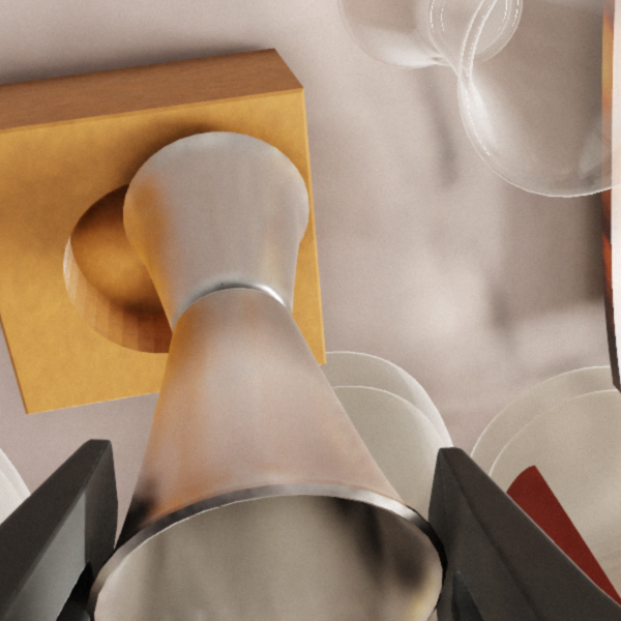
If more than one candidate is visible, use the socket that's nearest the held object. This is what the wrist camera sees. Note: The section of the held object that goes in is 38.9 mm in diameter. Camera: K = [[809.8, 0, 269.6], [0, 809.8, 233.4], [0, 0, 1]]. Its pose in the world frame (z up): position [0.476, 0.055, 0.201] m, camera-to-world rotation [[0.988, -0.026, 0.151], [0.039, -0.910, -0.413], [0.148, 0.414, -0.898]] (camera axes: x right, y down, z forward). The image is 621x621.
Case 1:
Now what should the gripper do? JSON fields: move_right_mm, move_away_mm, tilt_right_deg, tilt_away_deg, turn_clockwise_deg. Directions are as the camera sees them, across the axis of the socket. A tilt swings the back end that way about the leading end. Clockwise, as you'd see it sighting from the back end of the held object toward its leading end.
{"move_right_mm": -12.8, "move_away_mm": 13.3, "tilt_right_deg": 2, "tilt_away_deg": -9, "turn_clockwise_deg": 0}

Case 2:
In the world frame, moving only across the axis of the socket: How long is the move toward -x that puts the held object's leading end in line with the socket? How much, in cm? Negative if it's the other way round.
+1.11

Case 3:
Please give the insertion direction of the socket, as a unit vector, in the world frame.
[0.00, 0.00, -1.00]

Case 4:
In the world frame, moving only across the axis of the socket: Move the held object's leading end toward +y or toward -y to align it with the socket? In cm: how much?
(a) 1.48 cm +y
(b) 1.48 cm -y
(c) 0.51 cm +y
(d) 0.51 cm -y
b

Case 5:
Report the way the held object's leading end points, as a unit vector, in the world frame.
[0.01, 0.16, -0.99]

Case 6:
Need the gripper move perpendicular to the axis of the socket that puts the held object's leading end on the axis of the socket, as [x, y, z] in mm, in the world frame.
[-11.1, -14.8, 0.0]
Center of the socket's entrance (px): (164, 269)
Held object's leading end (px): (217, 214)
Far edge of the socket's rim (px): (177, 352)
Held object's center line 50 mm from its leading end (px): (240, 380)
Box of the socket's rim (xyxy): [63, 177, 261, 353]
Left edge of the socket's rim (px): (65, 283)
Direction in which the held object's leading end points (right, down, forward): [-0.13, -0.55, 0.82]
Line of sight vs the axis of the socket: 27°
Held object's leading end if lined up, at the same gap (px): (165, 278)
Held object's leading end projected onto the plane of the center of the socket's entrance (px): (215, 206)
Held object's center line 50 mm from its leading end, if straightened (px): (245, 340)
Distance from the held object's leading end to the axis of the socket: 1.85 cm
